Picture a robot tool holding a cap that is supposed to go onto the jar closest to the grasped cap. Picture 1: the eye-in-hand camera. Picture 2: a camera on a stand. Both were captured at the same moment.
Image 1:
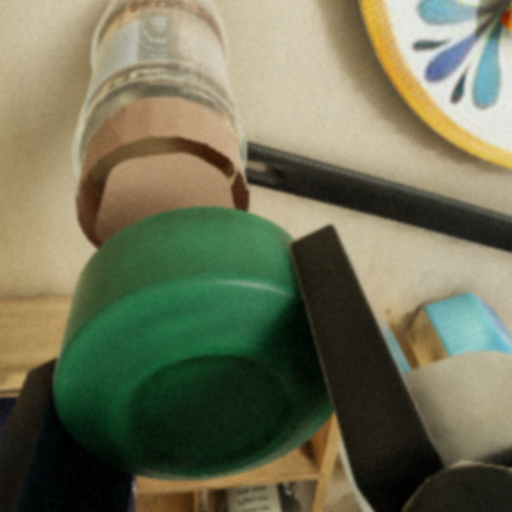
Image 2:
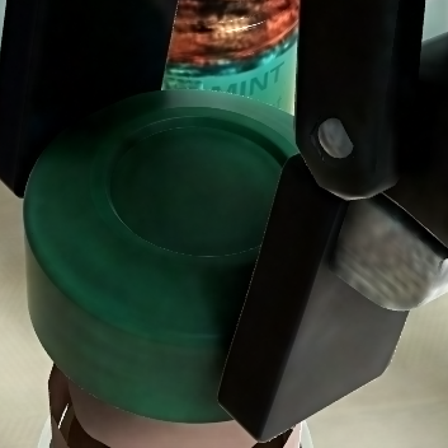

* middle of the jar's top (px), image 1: (165, 213)
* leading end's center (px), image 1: (197, 305)
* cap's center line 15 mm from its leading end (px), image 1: (205, 386)
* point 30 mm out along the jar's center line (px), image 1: (168, 340)
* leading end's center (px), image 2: (189, 291)
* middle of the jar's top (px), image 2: (177, 379)
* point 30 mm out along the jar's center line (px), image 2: (179, 230)
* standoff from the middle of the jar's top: 24.0 mm
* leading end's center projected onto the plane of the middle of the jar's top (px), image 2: (187, 407)
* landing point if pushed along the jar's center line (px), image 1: (190, 210)
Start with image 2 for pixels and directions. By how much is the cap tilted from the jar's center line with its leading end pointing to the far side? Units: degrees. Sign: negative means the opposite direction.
0
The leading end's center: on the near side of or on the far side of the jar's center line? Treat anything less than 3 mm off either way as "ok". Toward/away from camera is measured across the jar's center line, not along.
near side
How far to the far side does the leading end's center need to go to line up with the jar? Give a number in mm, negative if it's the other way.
4.8
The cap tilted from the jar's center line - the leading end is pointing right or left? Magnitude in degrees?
left, 4 degrees
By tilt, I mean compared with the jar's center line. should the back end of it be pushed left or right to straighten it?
left
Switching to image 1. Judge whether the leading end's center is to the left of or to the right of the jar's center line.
right
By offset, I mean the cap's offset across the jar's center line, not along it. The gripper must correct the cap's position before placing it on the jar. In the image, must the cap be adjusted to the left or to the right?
To the left
